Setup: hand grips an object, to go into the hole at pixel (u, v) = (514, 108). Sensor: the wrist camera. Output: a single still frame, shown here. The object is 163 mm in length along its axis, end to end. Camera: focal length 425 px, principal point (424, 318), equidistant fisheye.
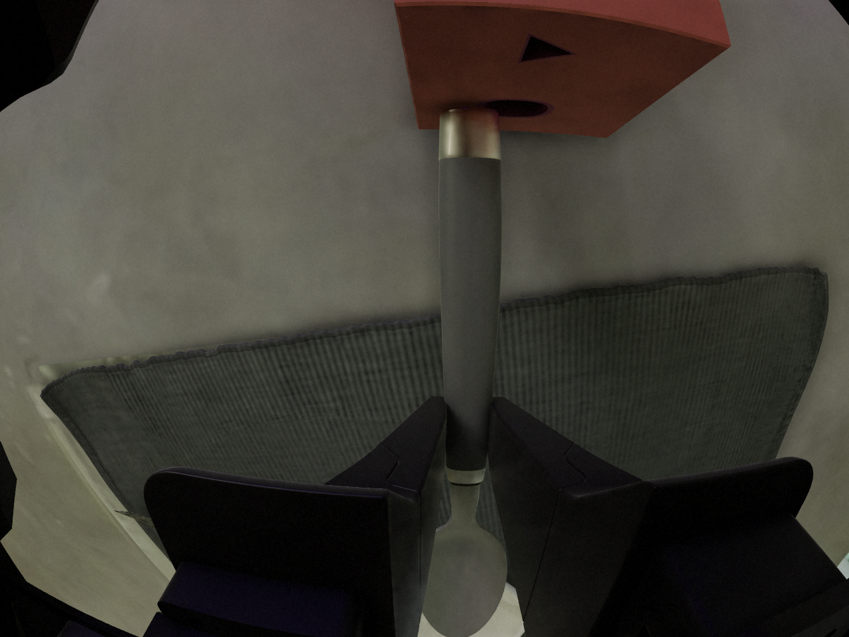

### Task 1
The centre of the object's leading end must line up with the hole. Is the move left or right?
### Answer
right
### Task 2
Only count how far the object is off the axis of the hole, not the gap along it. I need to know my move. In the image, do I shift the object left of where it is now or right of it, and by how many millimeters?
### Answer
Right of it, 10.9 mm
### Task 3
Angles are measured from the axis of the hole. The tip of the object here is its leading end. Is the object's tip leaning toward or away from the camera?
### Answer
It's leaning toward the camera.
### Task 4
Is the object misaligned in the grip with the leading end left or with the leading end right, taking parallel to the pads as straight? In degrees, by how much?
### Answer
left, 1°
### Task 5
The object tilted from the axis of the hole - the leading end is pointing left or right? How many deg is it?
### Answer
0°
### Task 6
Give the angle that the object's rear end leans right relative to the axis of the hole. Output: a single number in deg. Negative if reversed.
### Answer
0
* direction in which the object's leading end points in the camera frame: [-0.01, -0.98, -0.20]
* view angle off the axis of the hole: 69°
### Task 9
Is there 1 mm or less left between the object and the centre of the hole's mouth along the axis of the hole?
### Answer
yes
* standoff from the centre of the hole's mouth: 0.7 mm
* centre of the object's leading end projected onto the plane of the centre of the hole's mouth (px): (469, 108)
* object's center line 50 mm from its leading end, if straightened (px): (470, 317)
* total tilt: 4°
